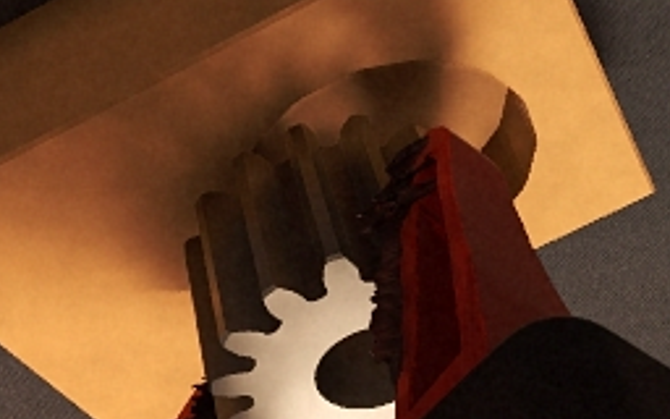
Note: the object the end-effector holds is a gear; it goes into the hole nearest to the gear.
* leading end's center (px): (333,231)
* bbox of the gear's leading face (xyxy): [183, 114, 474, 334]
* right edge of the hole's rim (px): (536,130)
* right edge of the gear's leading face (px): (474,184)
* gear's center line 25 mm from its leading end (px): (373,364)
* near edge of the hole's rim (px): (359,70)
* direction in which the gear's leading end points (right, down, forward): [-0.21, -0.59, 0.78]
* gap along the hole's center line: 4.4 mm
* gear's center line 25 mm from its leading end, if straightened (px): (375,375)
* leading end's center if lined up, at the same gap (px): (398,199)
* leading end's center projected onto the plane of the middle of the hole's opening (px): (326,209)

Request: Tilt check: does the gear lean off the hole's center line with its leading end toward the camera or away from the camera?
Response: away

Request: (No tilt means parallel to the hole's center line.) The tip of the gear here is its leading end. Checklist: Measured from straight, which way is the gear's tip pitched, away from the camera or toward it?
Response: The tip is pitched 5° away from the camera.

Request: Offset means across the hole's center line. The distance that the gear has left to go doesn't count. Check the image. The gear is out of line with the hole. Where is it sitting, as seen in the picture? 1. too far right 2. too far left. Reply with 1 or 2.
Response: 2

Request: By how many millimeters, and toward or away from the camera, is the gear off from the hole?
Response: 2.3 mm away from the camera.
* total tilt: 5°
